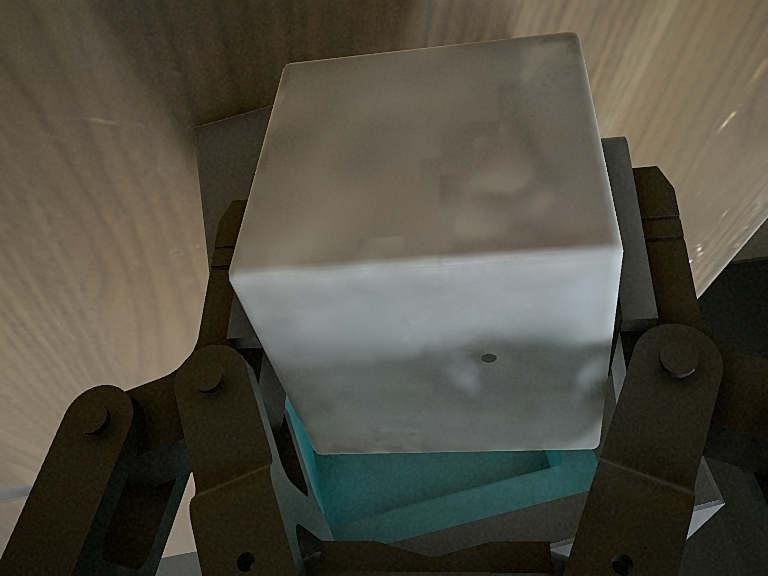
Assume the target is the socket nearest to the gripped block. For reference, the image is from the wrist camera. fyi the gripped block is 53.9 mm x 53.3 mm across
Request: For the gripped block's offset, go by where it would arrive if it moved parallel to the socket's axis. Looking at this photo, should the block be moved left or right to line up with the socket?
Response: It should be moved left.

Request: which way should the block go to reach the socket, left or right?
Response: left

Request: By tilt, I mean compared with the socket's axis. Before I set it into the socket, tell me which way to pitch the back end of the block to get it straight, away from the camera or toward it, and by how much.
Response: Toward the camera by 11°

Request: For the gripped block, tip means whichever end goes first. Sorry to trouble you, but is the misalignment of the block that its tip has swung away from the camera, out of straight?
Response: No

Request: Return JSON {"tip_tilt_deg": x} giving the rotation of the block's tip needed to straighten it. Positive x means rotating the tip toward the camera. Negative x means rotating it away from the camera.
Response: {"tip_tilt_deg": -11}

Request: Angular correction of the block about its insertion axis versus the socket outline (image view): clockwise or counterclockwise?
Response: counterclockwise

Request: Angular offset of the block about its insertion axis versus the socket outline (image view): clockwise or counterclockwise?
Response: clockwise

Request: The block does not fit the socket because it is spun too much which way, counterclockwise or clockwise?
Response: clockwise
